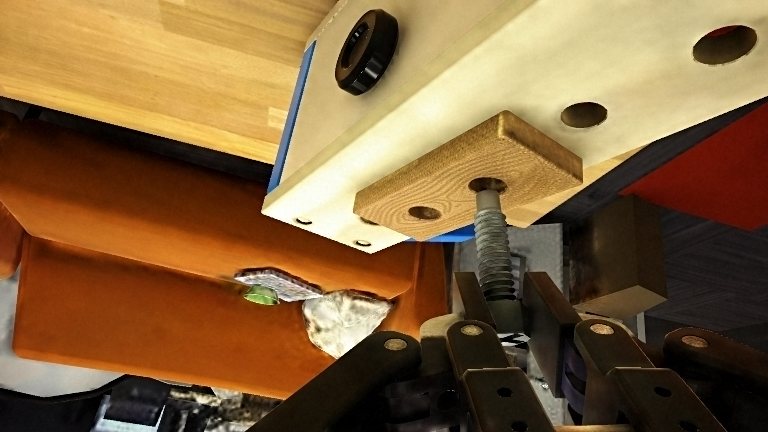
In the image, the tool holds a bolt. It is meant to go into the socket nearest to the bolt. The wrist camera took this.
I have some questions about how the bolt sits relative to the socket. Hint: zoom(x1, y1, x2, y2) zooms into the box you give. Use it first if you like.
zoom(410, 130, 550, 270)
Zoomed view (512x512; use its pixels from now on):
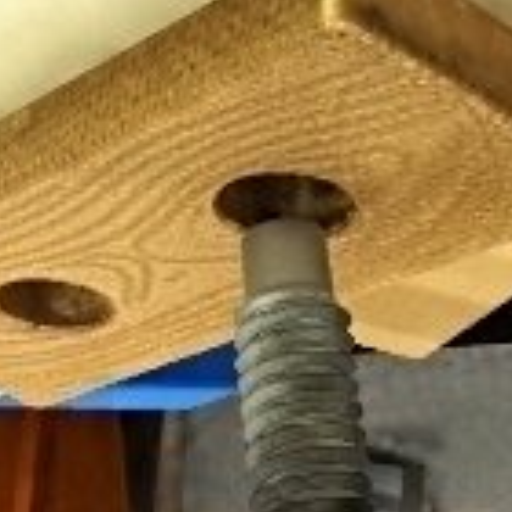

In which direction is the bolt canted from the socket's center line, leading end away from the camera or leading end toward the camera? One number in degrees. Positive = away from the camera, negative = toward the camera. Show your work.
If it were straight, the bolt would be seen about 62° from end-on
It's seen about 61° from end-on
Its back end leans 62 - 61 = 1° toward the camera, so its leading end points away from the camera
=> +1

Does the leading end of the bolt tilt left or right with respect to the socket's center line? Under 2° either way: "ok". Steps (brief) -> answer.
Leading end at (282, 236)
20 mm back along its center line: (302, 422)
If it were straight, that would be at (270, 424)
The difference has a component of 31.9 px right
At about 10.9 px/mm, that's 31.9 / 10.9 = 2.9 mm
Its back end leans asin(2.9 / 20) = 8° that way, so its leading end points left
=> Left

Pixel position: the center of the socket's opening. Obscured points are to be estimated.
(283, 208)

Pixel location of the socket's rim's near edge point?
(285, 174)

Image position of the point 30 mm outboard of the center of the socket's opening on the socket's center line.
(265, 490)

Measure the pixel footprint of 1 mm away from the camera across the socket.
4.9

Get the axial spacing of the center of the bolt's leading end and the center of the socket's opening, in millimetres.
3.7 mm

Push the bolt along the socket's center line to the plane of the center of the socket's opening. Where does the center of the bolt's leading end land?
(284, 204)
